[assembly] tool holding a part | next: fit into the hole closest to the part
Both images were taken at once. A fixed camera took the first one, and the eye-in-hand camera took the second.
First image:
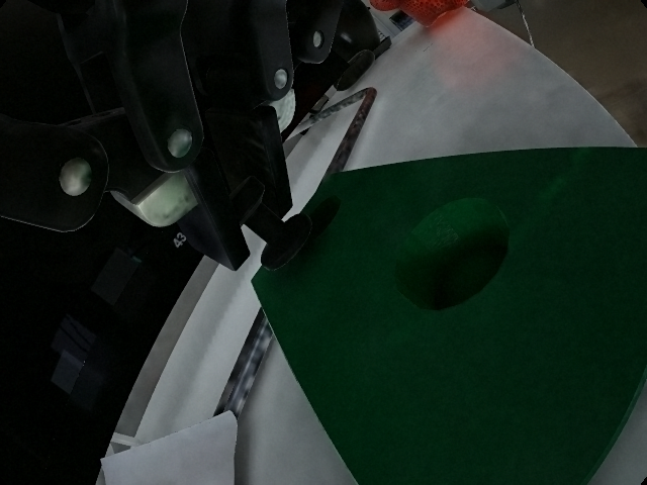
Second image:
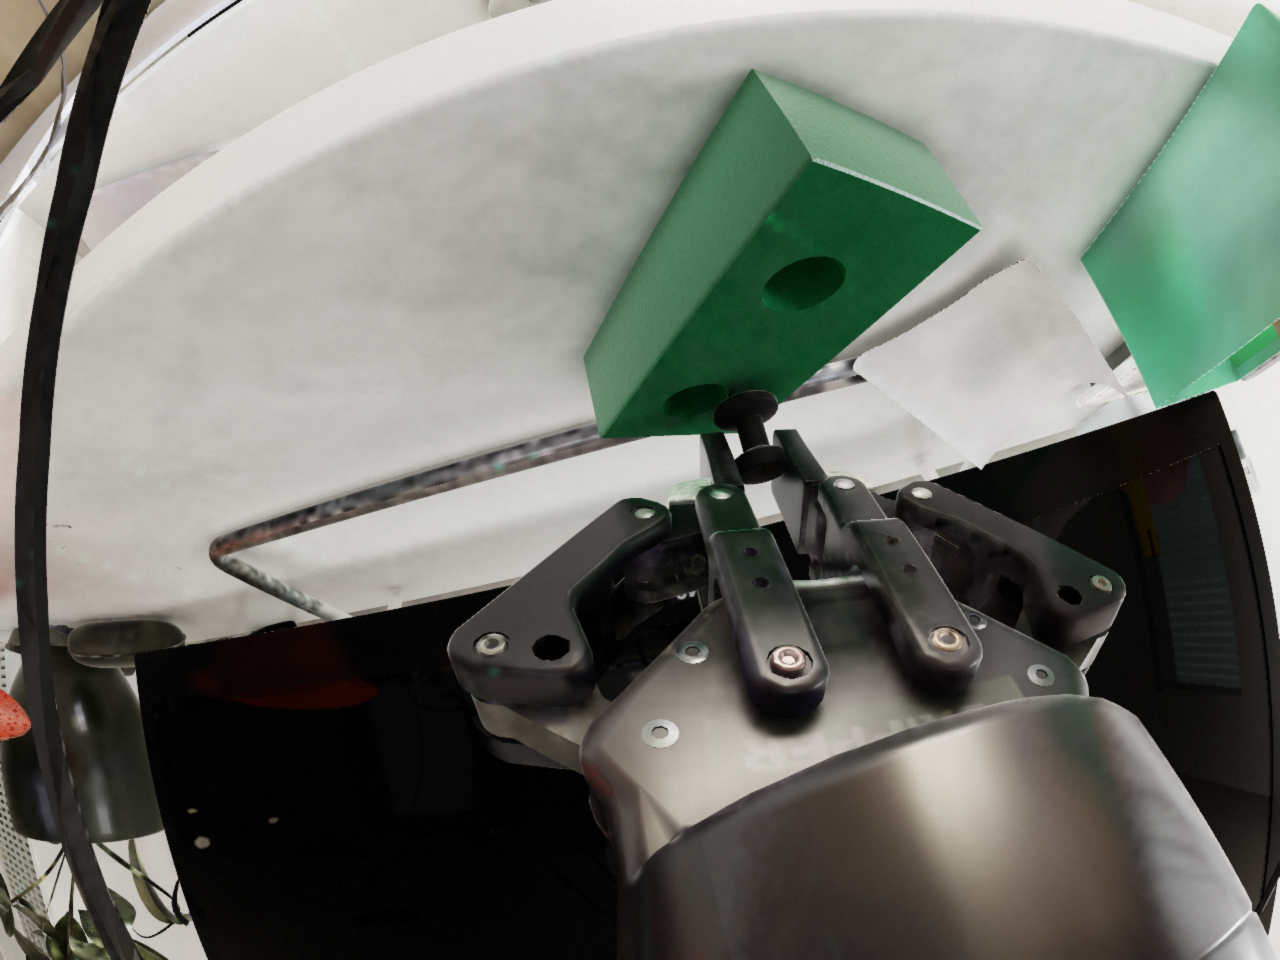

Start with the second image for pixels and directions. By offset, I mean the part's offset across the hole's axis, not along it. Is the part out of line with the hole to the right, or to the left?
right
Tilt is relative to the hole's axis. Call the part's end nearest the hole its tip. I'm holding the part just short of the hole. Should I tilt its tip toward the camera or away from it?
Toward the camera.
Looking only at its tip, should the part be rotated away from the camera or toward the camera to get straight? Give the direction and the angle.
Toward the camera, 4°
